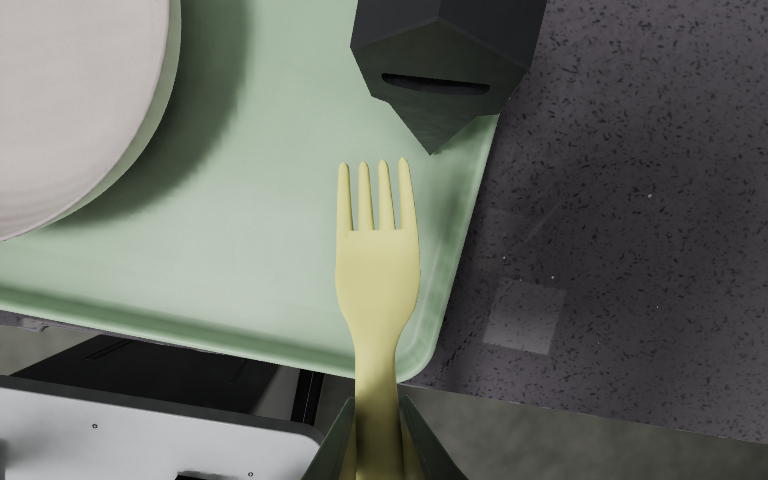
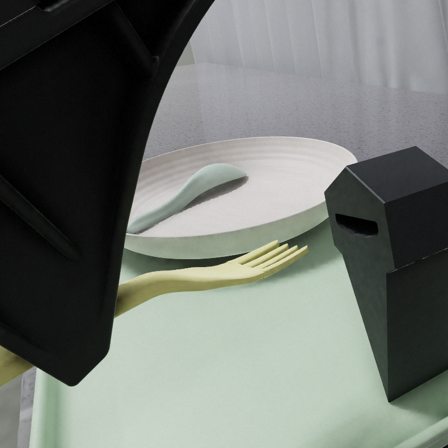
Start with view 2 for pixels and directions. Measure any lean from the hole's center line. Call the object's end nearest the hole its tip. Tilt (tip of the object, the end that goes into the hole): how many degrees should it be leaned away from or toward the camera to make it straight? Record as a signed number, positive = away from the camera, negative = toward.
-11.8°
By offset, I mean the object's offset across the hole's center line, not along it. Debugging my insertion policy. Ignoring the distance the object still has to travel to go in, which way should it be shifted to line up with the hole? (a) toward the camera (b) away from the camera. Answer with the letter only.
a
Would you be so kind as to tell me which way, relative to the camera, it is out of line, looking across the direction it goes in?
Away from the camera
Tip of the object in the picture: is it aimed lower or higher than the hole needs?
higher
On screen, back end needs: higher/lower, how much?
Higher, 7.6°
